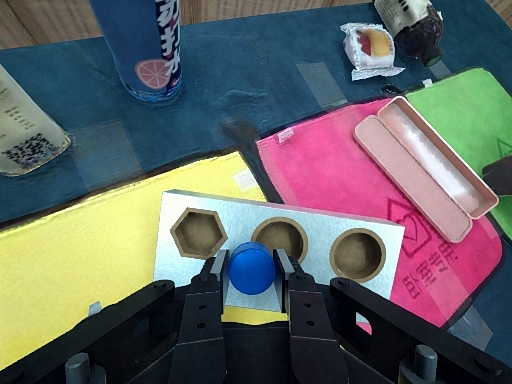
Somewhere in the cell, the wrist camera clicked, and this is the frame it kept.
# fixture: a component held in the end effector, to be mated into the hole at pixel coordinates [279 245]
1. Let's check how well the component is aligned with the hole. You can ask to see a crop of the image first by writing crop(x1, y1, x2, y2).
crop(140, 160, 340, 360)
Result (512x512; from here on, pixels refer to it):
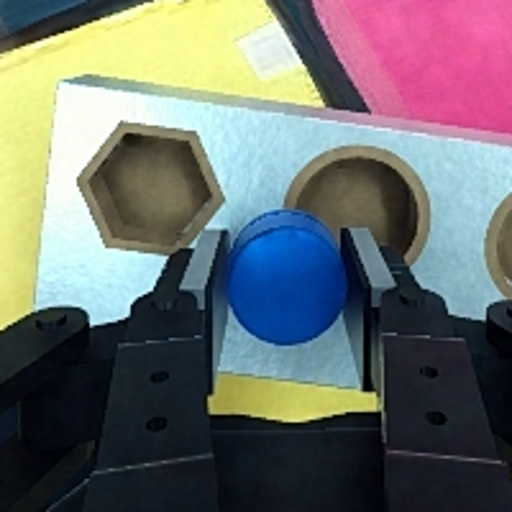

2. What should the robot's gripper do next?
Tilt the component's tail end 4° away from the camera, pivoting on its leading end. Shift the component 21.2 mm right and 7.3 mm towards the camera. Then guide it straight in.

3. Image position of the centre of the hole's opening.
(356, 218)

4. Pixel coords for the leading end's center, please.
(285, 263)

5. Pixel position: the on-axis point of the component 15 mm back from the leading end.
(286, 284)

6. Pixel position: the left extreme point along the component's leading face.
(229, 273)

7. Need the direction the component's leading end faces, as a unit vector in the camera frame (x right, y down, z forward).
[-0.03, -0.02, 1.00]

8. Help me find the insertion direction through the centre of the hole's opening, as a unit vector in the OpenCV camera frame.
[-0.02, -0.10, 0.99]

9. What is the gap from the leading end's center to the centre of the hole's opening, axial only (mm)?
4.9 mm

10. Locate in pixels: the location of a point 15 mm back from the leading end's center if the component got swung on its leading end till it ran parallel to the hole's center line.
(285, 289)

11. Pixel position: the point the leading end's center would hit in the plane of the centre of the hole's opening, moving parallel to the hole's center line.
(285, 256)

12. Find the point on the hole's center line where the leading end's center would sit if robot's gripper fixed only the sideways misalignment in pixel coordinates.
(359, 224)
